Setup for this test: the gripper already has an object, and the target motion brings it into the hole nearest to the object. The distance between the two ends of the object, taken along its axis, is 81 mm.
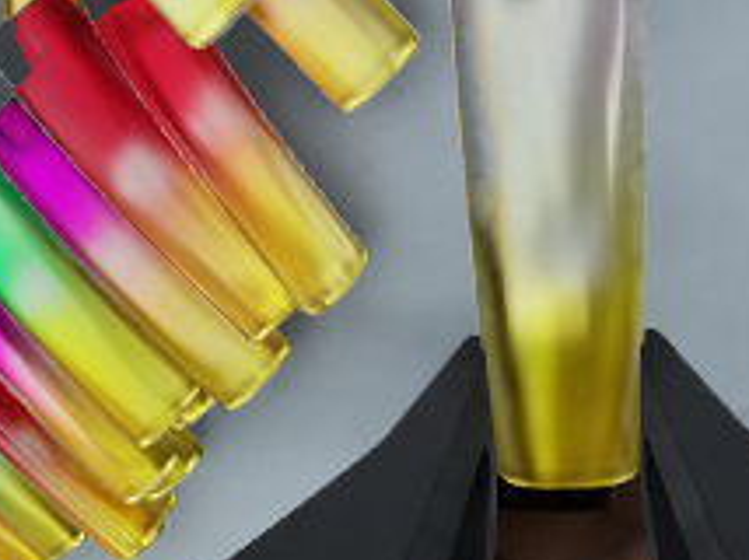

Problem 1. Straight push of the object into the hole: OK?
Not yet. Tilt the object's back end 5.4° right and 7.7° to the far side, pivoting on its leading end. Shift the object 5 mm left. Then slide it straight in.

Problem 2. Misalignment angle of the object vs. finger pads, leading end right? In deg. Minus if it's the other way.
+0.1

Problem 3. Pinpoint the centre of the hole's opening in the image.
(536, 485)

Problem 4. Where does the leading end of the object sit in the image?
(569, 468)

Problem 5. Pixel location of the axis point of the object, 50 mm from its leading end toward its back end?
(553, 150)

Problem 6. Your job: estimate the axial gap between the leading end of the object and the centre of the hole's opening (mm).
3 mm

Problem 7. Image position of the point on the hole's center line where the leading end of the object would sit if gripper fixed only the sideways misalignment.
(537, 467)

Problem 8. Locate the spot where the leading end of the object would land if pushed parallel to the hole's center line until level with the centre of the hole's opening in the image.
(567, 485)
